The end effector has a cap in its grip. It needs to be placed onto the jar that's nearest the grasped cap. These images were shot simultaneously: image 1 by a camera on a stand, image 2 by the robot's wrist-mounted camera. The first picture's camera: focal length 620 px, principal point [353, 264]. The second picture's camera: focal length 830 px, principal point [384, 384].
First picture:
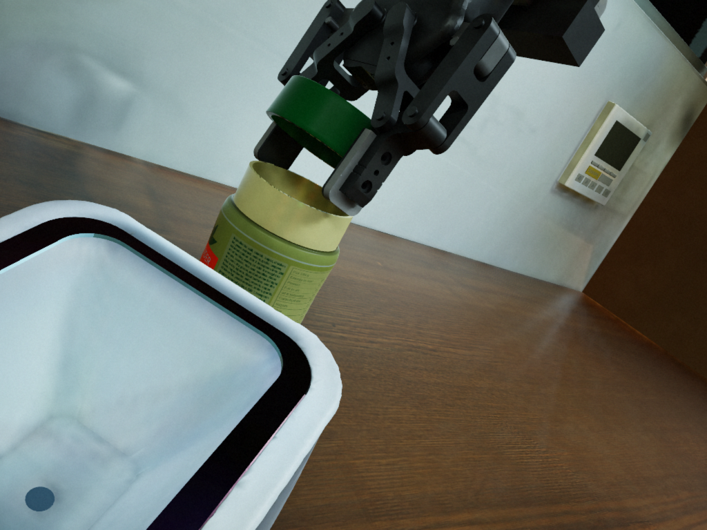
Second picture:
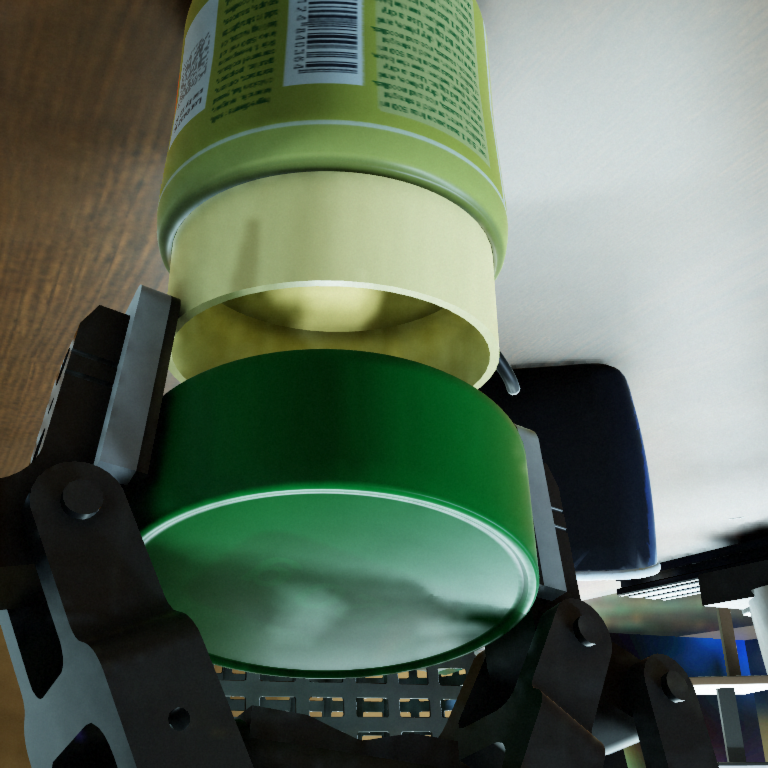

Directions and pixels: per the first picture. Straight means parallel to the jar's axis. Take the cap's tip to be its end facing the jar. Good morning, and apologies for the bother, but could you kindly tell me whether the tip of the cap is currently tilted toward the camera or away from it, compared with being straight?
Toward
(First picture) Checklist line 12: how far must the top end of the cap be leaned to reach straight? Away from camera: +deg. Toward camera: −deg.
-15°
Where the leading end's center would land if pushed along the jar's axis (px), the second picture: [331, 365]
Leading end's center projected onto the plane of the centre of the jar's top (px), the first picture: [302, 188]
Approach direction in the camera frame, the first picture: [-0.46, 0.84, 0.28]
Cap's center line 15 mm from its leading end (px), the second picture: [327, 557]
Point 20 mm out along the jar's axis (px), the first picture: [319, 155]
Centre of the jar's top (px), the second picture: [332, 365]
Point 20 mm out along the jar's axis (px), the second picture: [330, 468]
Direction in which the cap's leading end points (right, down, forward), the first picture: [-0.56, 0.83, 0.00]
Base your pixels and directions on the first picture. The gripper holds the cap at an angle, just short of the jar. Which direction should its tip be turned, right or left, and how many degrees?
Right, 8 degrees
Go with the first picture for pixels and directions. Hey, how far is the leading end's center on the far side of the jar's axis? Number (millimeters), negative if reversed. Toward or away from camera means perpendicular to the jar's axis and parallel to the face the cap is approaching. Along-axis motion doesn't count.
-0.3
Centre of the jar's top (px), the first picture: [302, 188]
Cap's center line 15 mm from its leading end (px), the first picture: [336, 127]
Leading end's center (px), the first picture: [320, 151]
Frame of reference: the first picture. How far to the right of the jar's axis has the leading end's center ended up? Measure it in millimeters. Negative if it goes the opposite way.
-0.3
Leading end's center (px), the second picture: [329, 480]
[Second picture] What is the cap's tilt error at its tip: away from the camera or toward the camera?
The tip is off by 17° away from the camera.
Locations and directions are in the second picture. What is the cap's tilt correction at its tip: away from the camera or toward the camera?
The tip needs 17° toward the camera.
